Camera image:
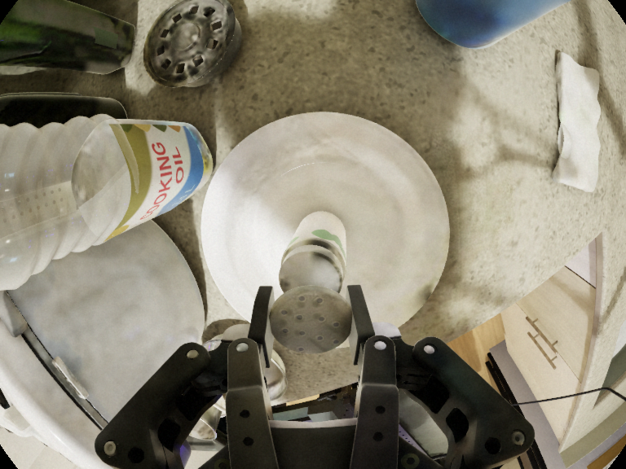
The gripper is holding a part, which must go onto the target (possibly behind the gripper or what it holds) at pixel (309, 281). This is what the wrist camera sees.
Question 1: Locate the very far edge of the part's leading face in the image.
[304, 347]
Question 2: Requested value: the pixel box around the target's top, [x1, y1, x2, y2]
[278, 252, 342, 308]
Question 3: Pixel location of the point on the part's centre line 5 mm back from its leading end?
[311, 326]
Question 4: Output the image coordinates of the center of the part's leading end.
[311, 319]
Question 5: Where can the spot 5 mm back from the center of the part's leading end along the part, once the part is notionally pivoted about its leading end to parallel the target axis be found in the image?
[309, 325]
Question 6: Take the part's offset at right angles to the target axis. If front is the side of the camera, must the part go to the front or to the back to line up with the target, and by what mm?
To the back, 5.7 mm.
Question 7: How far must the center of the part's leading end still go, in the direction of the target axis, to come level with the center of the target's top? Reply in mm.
44.3 mm
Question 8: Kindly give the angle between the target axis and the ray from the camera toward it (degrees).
30.2 degrees
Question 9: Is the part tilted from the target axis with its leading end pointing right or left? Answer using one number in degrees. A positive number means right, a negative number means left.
-7.2
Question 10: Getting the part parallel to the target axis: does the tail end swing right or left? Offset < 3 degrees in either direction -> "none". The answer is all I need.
Left
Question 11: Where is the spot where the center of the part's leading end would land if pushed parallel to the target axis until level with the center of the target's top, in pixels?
[319, 275]
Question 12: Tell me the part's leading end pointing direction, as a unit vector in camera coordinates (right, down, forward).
[-0.01, -0.34, 0.94]
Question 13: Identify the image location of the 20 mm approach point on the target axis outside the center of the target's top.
[305, 299]
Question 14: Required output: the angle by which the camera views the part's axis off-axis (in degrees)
38.6 degrees
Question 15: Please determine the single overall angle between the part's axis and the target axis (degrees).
7.2 degrees
